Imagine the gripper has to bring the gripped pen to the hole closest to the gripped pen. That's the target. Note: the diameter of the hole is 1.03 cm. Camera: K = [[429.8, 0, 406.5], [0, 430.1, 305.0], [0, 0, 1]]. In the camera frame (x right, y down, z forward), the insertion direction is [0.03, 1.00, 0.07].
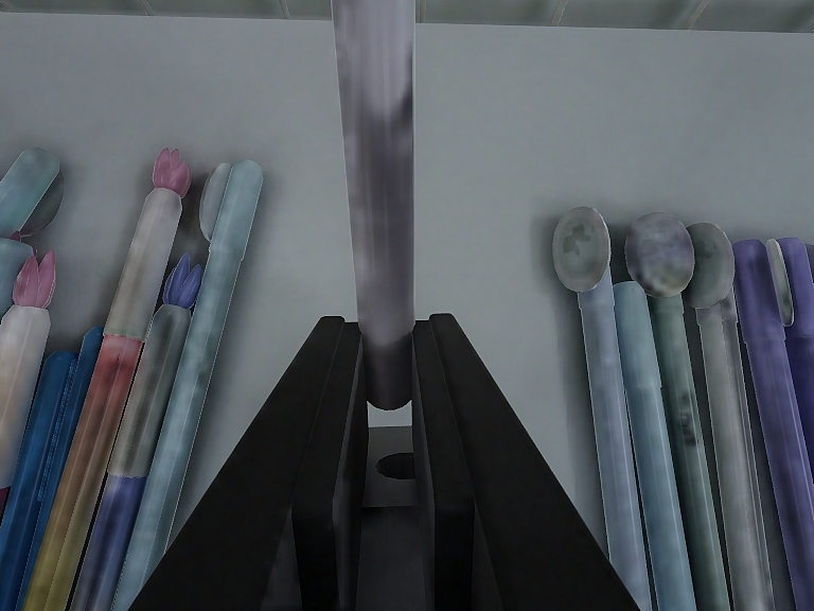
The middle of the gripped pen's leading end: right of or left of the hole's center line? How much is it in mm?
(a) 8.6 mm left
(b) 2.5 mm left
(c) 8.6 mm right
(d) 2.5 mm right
b

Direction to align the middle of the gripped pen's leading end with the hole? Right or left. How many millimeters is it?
2.5 mm right

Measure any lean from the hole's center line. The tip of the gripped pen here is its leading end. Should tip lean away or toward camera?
toward

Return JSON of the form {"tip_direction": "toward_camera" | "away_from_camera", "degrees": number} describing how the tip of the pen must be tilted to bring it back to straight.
{"tip_direction": "toward_camera", "degrees": 24.8}

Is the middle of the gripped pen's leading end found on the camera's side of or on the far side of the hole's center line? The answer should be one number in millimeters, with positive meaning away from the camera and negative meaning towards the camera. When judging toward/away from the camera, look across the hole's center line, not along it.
4.7

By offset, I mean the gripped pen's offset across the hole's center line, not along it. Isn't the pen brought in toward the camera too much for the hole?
No
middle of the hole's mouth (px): [406, 464]
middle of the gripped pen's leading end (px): [389, 396]
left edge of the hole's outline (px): [375, 466]
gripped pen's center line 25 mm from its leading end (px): [384, 263]
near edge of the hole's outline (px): [407, 479]
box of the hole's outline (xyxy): [375, 452, 437, 479]
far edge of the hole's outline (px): [405, 452]
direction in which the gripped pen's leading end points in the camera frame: [0.01, 0.88, 0.48]
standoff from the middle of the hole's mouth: 10.3 mm
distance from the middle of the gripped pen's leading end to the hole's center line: 5.3 mm
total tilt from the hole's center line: 24.8°
